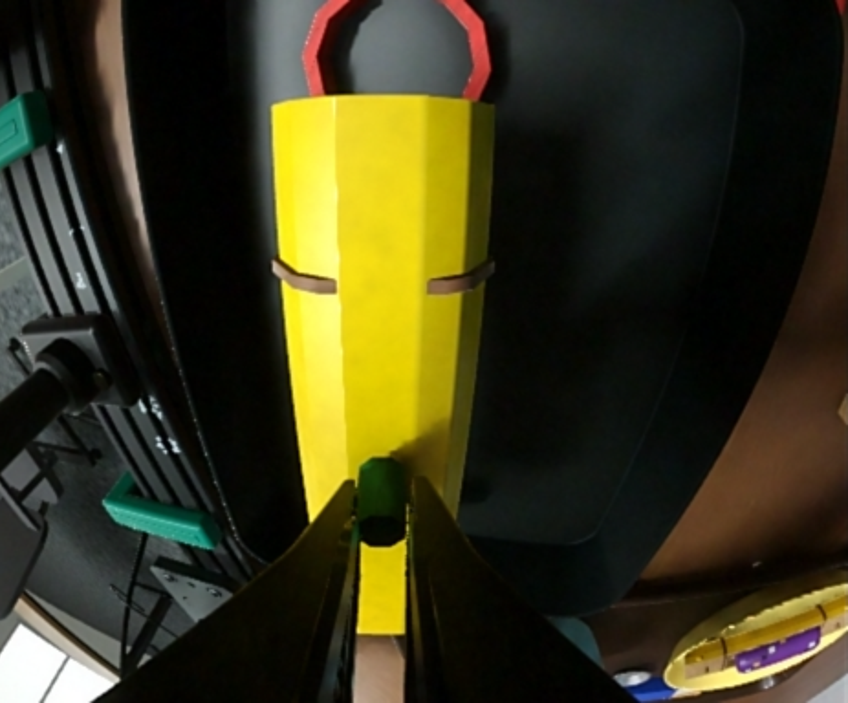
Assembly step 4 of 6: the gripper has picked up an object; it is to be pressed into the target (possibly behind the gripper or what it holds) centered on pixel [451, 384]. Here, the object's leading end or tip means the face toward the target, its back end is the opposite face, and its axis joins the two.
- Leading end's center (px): [383, 420]
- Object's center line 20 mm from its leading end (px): [381, 473]
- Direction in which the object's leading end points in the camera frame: [0.02, -0.46, 0.89]
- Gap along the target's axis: 18 mm
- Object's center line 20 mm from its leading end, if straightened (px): [363, 478]
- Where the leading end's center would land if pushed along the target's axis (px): [397, 379]

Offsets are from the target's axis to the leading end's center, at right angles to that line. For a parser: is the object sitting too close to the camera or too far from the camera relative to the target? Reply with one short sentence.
It is too far from the camera.

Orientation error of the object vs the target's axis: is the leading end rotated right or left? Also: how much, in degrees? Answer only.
11° left

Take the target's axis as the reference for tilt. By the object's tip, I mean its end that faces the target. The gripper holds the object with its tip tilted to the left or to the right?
The tip is tilted to the left.

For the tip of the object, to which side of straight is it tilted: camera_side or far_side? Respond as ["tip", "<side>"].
["tip", "far_side"]
